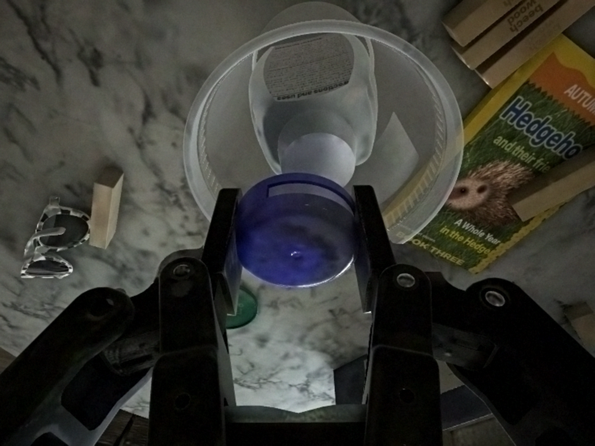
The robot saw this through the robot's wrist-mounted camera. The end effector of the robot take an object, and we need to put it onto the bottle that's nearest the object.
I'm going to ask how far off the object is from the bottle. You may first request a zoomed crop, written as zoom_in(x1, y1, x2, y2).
zoom_in(220, 70, 410, 260)
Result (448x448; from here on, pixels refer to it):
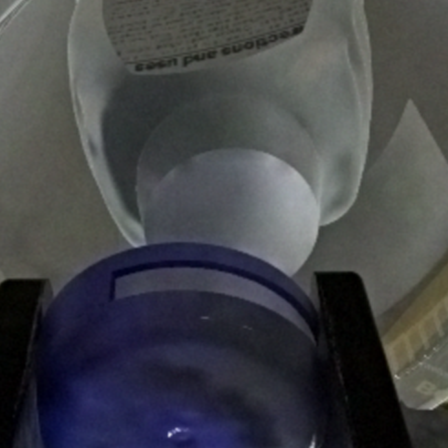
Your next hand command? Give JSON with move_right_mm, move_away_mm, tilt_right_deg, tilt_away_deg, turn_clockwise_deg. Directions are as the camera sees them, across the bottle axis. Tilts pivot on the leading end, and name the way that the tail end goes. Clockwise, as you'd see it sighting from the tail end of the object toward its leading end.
{"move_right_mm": 8.2, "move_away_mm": 1.2, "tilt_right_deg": 0, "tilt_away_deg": -6, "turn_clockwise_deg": 0}
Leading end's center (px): (182, 352)
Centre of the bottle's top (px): (231, 228)
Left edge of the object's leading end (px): (41, 356)
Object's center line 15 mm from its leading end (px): (181, 434)
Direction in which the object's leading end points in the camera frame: [0.00, -0.71, 0.70]
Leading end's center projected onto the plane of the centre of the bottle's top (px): (183, 224)
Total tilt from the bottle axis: 6 degrees
